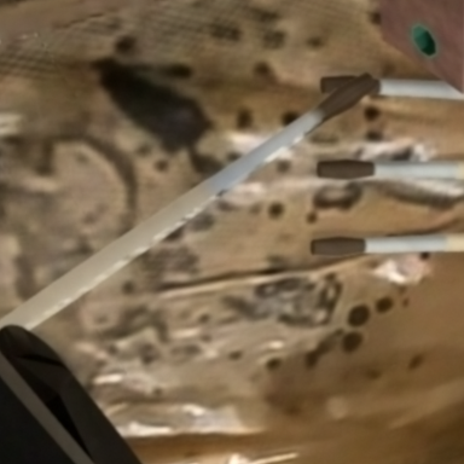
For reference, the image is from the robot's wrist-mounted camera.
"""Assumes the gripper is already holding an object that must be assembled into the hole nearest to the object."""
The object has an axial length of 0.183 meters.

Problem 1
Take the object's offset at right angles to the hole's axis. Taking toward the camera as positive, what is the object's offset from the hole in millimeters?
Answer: -8.9 mm

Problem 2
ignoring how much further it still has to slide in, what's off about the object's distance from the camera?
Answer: it's too far

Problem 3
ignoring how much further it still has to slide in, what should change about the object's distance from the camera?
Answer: make it closer
